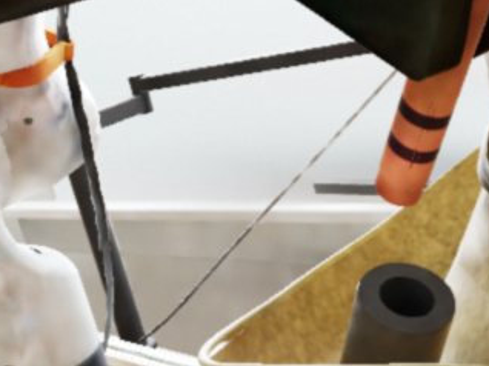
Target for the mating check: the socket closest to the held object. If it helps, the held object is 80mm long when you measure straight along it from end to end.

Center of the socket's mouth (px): (406, 296)
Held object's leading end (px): (397, 191)
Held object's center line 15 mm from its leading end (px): (422, 116)
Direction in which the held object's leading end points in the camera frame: [-0.20, 0.69, 0.70]
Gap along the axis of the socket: 17.8 mm
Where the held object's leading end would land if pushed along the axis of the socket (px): (377, 274)
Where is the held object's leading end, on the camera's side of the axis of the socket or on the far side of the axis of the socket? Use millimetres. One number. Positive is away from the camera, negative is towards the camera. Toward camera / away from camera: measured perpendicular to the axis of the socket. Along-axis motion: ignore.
3.4
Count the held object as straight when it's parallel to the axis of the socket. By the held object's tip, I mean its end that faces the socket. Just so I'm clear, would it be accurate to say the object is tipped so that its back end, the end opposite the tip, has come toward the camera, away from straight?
Yes
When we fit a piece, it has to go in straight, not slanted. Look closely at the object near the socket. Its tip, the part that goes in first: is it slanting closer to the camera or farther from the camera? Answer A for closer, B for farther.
B
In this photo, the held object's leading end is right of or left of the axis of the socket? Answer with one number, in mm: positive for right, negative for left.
-5.6
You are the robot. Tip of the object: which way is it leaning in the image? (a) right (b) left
b
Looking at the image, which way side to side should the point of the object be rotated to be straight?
Right
